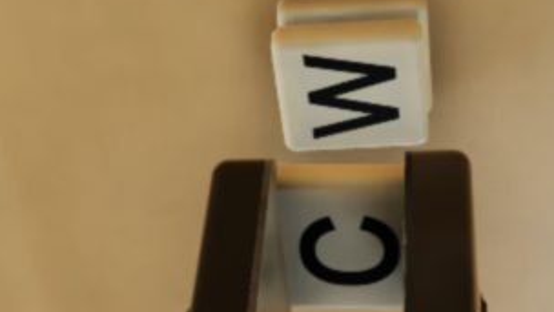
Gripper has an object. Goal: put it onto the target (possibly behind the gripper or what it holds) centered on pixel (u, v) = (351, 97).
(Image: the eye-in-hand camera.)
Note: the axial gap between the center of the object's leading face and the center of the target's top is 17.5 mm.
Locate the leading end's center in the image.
(350, 226)

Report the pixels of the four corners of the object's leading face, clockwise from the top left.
(266, 160), (430, 160), (430, 290), (275, 288)

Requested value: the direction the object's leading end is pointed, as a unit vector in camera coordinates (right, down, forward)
[0.07, -0.47, 0.88]

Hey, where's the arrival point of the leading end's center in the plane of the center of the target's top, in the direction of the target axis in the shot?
(351, 124)

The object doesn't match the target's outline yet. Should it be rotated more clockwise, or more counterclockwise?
It should be rotated more counterclockwise.

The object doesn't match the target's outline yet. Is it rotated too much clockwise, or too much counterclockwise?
It's rotated too much clockwise.

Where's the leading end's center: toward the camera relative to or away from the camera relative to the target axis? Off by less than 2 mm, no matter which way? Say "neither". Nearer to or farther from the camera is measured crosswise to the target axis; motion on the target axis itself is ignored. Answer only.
Away

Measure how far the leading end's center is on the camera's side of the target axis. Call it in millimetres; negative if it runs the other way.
-4.6

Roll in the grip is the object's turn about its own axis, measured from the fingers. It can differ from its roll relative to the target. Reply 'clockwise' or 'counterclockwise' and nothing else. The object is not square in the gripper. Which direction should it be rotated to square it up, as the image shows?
counterclockwise

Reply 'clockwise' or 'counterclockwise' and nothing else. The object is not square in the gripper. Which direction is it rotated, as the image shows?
clockwise

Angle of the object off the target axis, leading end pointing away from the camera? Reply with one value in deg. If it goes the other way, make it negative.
+11

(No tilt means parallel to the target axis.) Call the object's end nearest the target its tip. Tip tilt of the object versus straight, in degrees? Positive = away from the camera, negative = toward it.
+11°

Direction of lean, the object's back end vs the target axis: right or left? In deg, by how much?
Left, 2 degrees

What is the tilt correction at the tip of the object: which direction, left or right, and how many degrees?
Left, 2°
